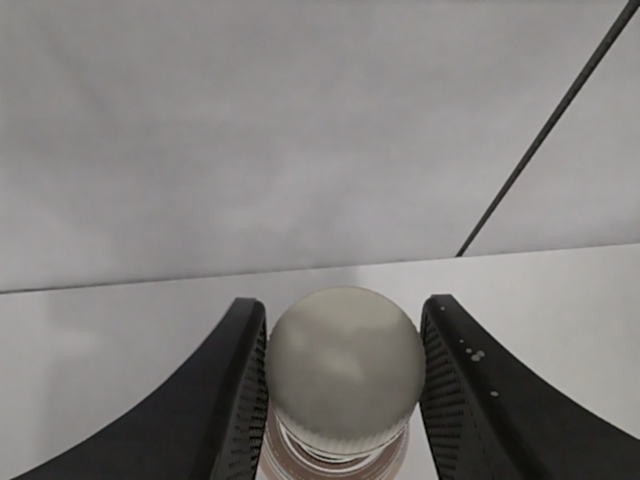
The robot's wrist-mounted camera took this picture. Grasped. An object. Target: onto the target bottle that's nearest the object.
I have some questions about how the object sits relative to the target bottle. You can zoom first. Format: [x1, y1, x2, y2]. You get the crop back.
[200, 220, 460, 480]
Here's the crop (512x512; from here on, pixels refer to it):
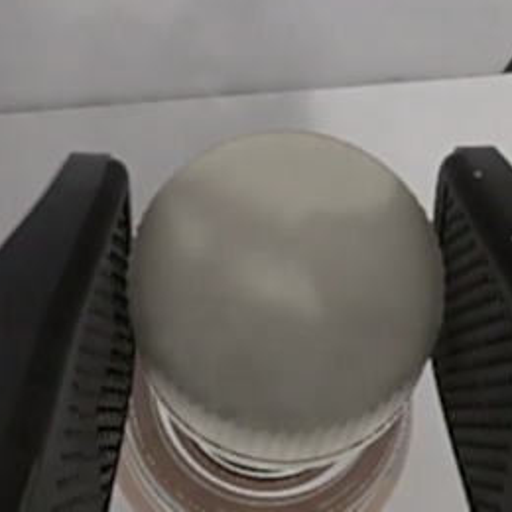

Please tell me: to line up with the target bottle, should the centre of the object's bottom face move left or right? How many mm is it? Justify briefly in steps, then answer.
Leading end at x=281, y=317, target bottle at x=269, y=372
Gap along the axis ≈ 3.3 mm
Pushed straight on, it lands at x=280, y=320
Its miss has a component of 11.9 px right
Scale that way ≈ 9.07 px/mm
Offset = 11.9 / 9.07 = 1.3 mm
So: left, 1.3 mm

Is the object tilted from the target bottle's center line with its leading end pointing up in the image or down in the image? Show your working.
Leading end at x=281, y=317
10 mm back along its center line: x=284, y=286
If it were straight, that would be at x=285, y=306
The difference has a component of 20.0 px up in the image
At about 10.1 px/mm, that's 20.0 / 10.1 = 2.0 mm
Its rear end leans asin(2.0 / 10) = 12° that way, so its leading end points down in the image
So: down

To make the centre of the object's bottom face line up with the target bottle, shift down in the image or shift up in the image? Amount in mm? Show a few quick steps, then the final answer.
Leading end at x=281, y=317, target bottle at x=269, y=372
Gap along the axis ≈ 3.3 mm
Pushed straight on, it lands at x=280, y=320
Its miss has a component of 52.2 px up in the image
Scale that way ≈ 9.35 px/mm
Offset = 52.2 / 9.35 = 5.6 mm
So: down, 5.6 mm
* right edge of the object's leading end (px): x=427, y=317
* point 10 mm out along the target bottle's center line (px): x=271, y=366
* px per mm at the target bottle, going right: 9.1
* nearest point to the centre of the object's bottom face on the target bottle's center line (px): x=270, y=370
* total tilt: 11°
